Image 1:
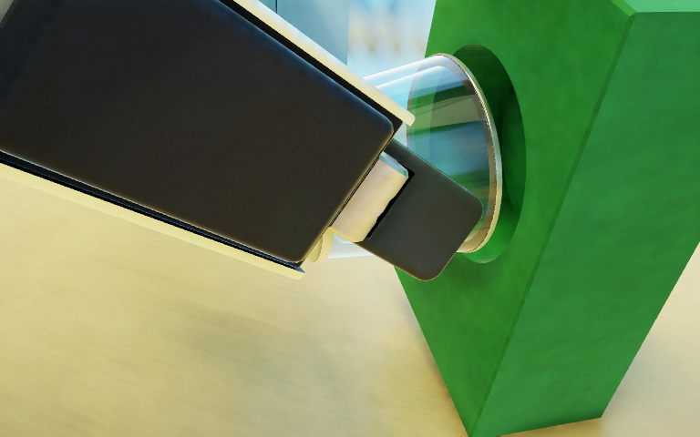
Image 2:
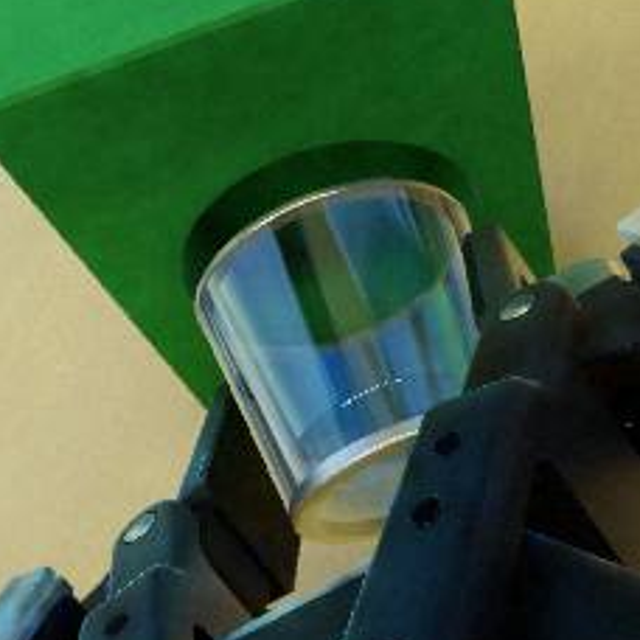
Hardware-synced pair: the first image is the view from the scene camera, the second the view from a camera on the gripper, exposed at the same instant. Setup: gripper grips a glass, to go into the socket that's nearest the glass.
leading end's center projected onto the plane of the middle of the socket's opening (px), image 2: (328, 252)
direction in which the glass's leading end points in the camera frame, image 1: [0.94, -0.18, 0.29]
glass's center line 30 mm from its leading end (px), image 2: (394, 427)
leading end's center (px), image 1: (452, 154)

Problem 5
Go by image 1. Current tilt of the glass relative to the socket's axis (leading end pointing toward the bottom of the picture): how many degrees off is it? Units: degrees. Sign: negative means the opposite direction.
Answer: -6

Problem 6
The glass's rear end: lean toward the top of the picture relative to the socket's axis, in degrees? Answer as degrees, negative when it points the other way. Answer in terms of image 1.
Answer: -6
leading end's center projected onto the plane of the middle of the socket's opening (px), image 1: (469, 153)
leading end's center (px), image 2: (334, 273)
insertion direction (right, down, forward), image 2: [-0.20, -0.75, 0.64]
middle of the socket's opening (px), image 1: (471, 155)
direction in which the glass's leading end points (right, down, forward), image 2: [-0.29, -0.75, 0.59]

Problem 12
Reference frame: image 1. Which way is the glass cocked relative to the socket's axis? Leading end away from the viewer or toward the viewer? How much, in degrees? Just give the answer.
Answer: away, 1 deg
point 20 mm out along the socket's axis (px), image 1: (395, 159)
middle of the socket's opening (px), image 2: (334, 249)
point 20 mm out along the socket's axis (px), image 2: (361, 345)

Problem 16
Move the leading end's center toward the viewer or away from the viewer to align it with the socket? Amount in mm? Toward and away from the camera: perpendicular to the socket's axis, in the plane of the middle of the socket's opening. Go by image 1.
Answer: toward, 1 mm
